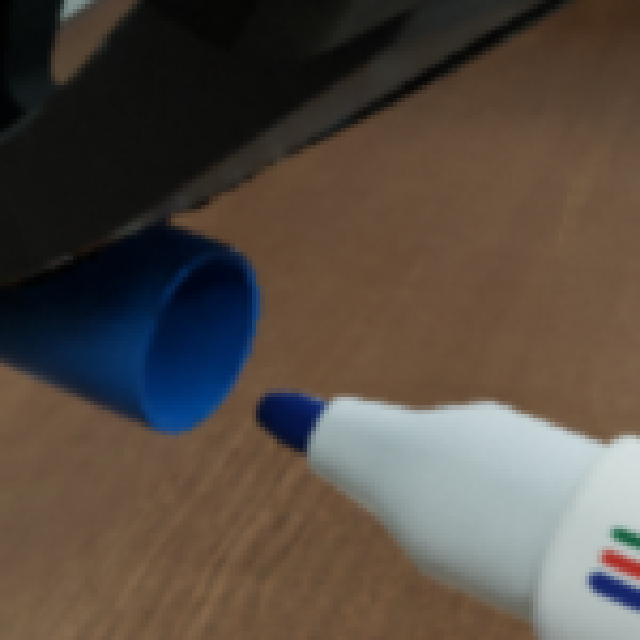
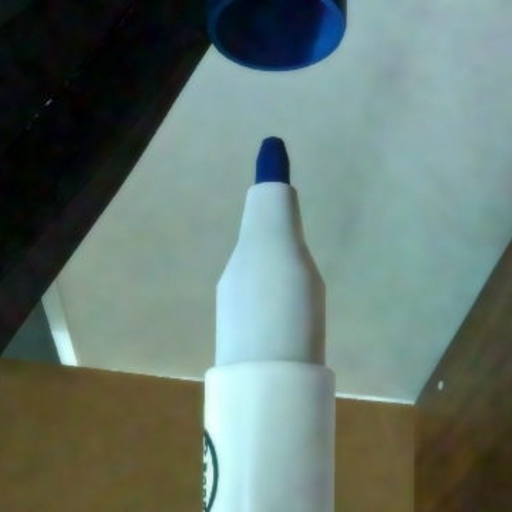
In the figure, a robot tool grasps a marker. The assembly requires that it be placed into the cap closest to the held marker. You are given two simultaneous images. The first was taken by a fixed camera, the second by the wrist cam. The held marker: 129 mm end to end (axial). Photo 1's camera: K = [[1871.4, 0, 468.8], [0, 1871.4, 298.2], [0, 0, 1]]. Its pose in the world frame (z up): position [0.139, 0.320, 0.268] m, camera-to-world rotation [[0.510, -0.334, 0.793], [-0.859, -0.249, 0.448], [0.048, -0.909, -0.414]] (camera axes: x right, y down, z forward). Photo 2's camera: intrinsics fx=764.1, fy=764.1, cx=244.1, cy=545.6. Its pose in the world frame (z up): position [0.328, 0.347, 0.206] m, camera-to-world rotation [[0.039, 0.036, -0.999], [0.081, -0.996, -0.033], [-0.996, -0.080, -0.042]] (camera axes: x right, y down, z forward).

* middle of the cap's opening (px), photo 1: (200, 341)
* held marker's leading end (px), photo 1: (258, 404)
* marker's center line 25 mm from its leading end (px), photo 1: (556, 528)
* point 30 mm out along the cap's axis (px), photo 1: (538, 475)
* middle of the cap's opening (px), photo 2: (276, 31)
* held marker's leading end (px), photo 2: (272, 136)
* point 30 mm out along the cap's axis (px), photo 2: (270, 305)
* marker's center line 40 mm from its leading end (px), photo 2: (268, 479)
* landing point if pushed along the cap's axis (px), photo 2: (274, 57)
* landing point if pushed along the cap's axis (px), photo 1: (161, 364)

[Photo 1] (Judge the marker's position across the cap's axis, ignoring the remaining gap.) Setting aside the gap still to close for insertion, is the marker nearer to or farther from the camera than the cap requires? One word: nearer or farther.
nearer

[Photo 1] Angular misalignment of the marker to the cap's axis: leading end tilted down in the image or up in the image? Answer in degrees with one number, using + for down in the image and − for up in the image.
0

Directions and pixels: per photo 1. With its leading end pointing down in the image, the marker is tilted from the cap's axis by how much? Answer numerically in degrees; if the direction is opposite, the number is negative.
0

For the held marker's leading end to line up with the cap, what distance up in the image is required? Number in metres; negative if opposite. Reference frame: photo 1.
0.003

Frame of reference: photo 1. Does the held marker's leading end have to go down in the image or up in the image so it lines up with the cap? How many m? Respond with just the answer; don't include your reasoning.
up, 0.003 m
